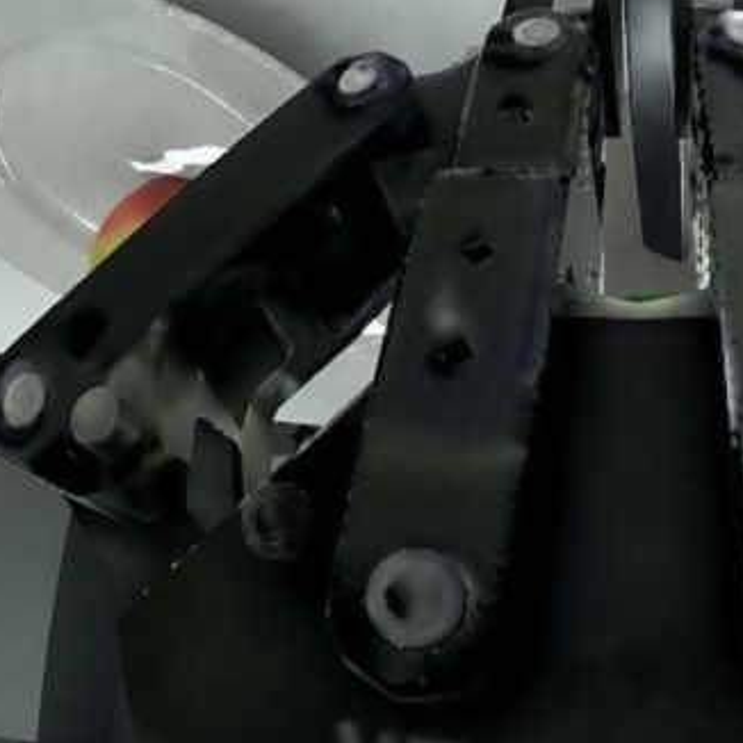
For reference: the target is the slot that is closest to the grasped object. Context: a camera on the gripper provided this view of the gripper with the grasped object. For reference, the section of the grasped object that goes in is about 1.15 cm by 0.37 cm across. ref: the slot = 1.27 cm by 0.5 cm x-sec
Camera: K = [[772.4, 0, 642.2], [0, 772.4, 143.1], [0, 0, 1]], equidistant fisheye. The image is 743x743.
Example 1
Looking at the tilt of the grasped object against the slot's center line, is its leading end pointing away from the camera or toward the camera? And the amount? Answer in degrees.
5° toward
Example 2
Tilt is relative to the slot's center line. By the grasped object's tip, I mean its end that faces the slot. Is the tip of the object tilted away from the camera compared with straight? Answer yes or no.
no
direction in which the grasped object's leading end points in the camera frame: [0.04, 0.69, 0.72]
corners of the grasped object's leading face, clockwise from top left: (648, 238), (690, 255), (683, 264), (642, 247)
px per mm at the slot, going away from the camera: 3.3
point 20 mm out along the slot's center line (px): (650, 267)
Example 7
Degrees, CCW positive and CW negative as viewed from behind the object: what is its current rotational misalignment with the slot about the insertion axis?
-29°
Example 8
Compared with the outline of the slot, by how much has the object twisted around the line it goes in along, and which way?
Clockwise, 29°.
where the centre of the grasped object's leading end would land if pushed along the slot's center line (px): (666, 305)
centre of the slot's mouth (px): (651, 304)
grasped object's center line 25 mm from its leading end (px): (664, 182)
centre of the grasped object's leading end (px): (666, 251)
